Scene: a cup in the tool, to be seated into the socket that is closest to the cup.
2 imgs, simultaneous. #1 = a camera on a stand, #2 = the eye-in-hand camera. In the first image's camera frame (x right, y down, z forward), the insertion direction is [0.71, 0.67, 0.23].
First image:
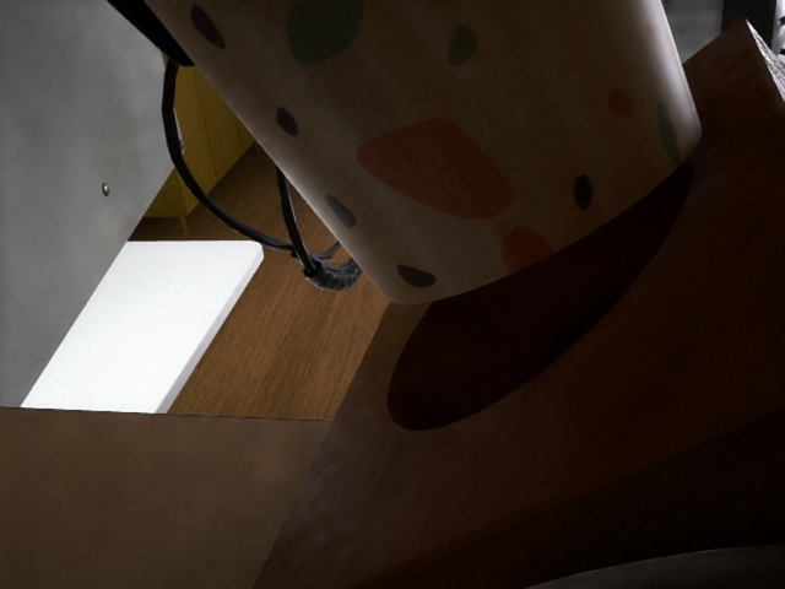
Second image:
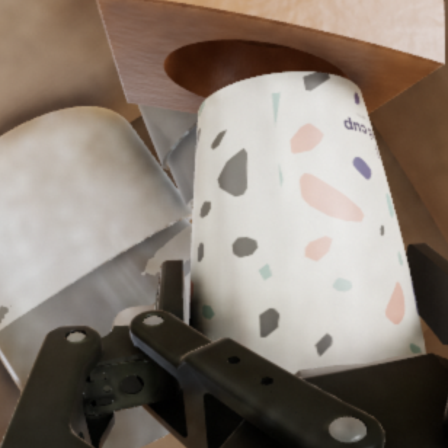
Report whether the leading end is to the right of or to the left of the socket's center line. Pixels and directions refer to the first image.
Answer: right
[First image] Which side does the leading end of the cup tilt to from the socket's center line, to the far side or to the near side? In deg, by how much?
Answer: 1 degree to the near side
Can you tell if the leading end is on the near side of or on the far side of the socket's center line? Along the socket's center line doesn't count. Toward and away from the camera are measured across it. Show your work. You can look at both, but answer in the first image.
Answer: The first image: leading end at [531, 207], socket at [523, 275]
The second image: leading end at [280, 107], socket at [257, 81]
Let g be the gap along the axis, d the offset away from the first image's camera, and s the offset to the right in the first image
s ≈ 9.3 mm
In the first image it looks 7.5 mm out along the axis: 0.94 g + 0.33 d - 0.01 s = 7.5
In the second image it looks 8.1 mm out along the axis: 0.94 g - 0.33 d - 0.11 s = 8.1
Solving: g = 8.9 mm, d = -2.3 mm
Answer: near side
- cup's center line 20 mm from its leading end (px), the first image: [474, 106]
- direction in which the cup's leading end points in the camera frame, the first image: [0.52, 0.82, 0.24]
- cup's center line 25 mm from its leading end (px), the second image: [287, 174]
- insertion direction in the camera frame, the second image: [0.15, -0.98, 0.14]
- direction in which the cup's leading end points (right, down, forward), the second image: [-0.08, -0.97, 0.23]
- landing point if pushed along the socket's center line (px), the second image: [283, 85]
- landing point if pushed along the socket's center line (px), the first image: [564, 242]
